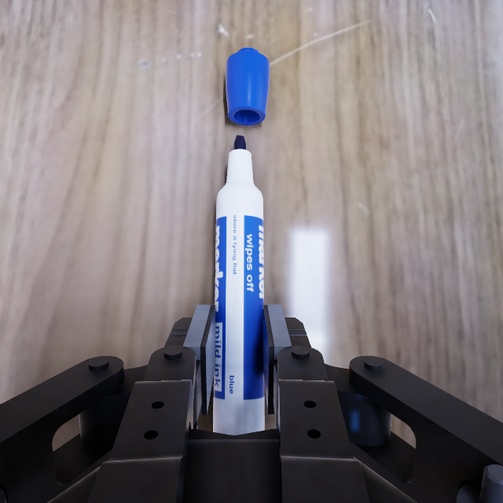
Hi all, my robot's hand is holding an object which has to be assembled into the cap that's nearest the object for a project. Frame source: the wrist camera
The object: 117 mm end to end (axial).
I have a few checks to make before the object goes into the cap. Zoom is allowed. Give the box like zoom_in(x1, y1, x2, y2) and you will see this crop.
zoom_in(160, 60, 310, 210)
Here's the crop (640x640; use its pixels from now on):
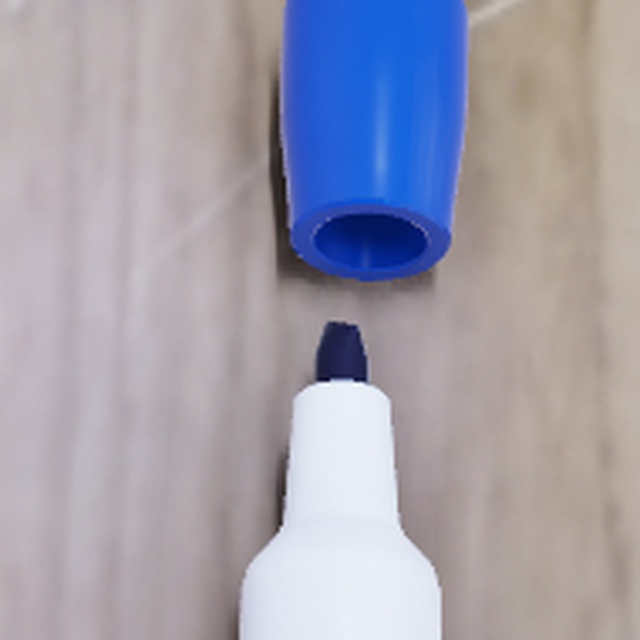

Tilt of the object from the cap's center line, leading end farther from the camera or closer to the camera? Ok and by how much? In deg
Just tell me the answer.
1 degree closer

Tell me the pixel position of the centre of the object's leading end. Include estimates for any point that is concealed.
(336, 315)

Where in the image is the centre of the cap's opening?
(370, 243)

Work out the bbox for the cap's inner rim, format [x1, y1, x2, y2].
[315, 215, 426, 271]

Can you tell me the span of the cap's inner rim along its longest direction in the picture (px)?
112

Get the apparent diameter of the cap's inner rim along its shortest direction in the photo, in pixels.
55

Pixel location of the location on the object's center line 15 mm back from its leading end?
(335, 466)

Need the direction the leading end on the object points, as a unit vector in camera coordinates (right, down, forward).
[0.00, -0.98, 0.18]

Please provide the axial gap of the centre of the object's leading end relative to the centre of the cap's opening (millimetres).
8

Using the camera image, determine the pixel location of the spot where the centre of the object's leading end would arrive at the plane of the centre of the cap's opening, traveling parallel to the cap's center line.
(338, 241)
